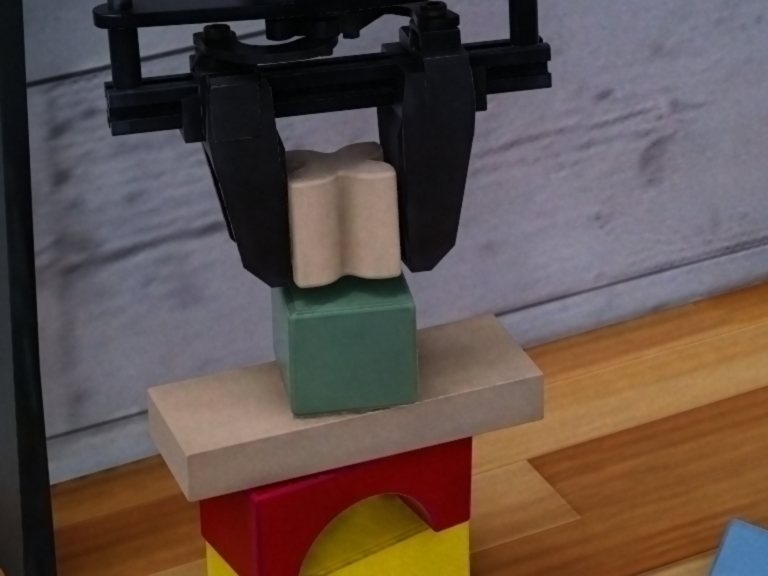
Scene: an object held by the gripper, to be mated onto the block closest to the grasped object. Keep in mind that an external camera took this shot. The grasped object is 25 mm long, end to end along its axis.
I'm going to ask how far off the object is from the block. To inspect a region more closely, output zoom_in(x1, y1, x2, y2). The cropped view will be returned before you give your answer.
zoom_in(220, 120, 450, 350)
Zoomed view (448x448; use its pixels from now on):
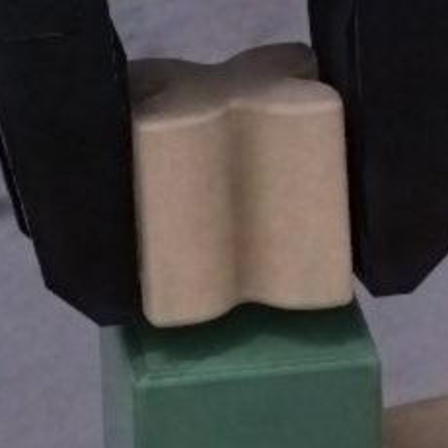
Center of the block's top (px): [235, 301]
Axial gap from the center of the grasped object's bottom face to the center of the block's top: 2.4 mm
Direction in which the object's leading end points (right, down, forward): [0.05, 0.93, 0.36]
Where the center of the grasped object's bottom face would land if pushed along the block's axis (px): [237, 301]
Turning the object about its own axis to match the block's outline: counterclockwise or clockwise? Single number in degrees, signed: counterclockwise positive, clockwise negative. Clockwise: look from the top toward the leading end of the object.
0.3
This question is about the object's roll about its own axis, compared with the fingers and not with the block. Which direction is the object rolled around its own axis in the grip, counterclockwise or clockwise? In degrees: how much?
Clockwise, 1.4°
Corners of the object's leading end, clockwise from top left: [119, 260], [321, 237], [359, 308], [149, 332]
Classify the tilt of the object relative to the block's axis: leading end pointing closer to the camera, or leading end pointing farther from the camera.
Closer
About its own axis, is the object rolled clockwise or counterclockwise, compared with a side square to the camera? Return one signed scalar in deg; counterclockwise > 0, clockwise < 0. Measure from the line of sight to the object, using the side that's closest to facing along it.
8.0
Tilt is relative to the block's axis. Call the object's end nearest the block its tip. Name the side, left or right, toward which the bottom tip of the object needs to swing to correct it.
left
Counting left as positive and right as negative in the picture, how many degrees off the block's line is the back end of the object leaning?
2.1°
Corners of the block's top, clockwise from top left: [95, 253], [332, 228], [379, 351], [133, 379]
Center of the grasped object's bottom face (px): [237, 284]
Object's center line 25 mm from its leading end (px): [224, 81]
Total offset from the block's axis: 0.3 mm
